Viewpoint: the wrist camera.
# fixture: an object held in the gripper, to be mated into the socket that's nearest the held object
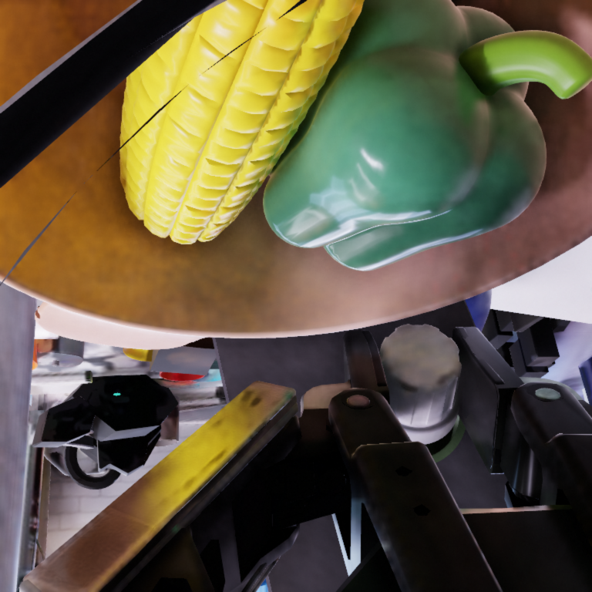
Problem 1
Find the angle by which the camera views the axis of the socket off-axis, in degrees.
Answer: 13 degrees
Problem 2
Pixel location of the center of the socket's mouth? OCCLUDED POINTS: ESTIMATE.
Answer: (409, 408)
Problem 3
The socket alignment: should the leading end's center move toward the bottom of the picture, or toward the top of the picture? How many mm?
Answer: 0.0 mm
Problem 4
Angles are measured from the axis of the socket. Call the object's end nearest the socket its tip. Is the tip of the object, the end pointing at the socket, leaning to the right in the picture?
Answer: No
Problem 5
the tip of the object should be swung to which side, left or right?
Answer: right
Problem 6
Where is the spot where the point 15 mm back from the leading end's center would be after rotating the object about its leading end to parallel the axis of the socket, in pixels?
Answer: (414, 389)
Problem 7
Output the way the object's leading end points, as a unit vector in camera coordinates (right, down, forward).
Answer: [0.05, 0.61, 0.79]
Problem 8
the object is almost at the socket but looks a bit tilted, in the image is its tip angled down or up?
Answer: its tip is angled down.
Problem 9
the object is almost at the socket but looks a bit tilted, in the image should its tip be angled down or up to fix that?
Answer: its tip should be angled up.
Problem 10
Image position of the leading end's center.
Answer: (411, 402)
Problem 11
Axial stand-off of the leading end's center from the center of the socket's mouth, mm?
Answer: Hard to tell when looking along the axis: about 1 to 20 mm. A side view would settle it.
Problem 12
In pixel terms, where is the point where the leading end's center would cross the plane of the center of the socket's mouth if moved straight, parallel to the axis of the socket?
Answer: (410, 407)
